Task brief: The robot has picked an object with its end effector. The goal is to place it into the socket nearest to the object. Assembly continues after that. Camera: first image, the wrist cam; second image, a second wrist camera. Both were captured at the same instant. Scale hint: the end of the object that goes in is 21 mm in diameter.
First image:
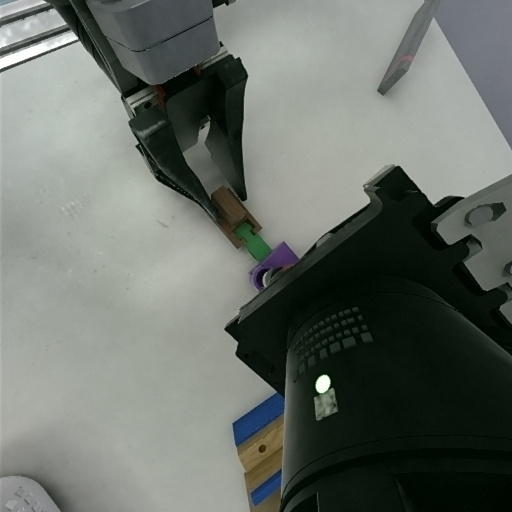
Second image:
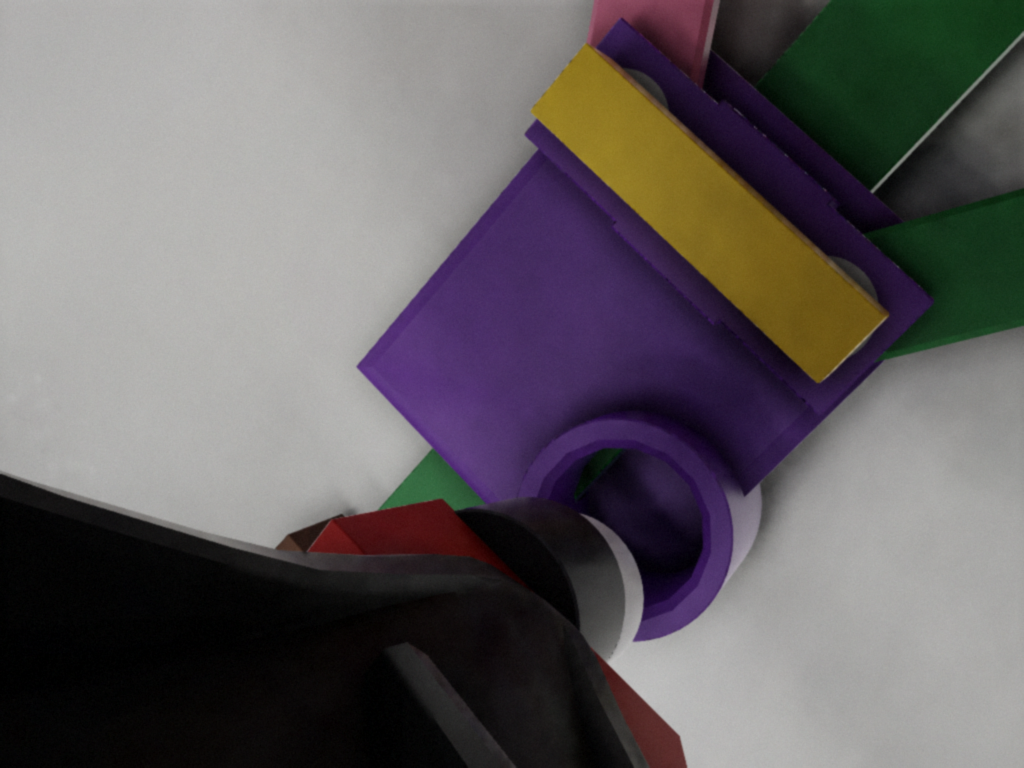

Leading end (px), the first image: (271, 280)
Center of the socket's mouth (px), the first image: (267, 279)
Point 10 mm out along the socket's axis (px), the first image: (269, 279)
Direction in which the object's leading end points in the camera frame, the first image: [-0.30, 0.11, 0.95]
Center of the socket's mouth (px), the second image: (619, 530)
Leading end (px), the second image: (570, 590)
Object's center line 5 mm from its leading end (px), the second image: (556, 596)
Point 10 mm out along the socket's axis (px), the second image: (600, 544)
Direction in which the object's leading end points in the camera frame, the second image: [0.40, 0.00, 0.92]
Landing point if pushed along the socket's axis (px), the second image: (622, 548)
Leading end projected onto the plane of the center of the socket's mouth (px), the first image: (265, 279)

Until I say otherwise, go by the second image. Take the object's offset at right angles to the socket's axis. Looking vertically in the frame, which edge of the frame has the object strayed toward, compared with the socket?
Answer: The bottom edge

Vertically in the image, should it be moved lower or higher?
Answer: Higher

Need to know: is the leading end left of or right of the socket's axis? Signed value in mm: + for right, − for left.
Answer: +0.5

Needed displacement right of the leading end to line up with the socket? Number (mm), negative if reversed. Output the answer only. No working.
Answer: -0.5

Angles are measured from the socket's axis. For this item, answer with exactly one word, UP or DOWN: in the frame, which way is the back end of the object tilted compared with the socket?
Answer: UP

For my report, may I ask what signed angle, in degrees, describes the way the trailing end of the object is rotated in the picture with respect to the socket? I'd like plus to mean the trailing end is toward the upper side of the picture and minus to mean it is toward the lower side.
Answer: +5°

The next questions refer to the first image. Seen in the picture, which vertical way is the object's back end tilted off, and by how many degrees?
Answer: Up, 4°
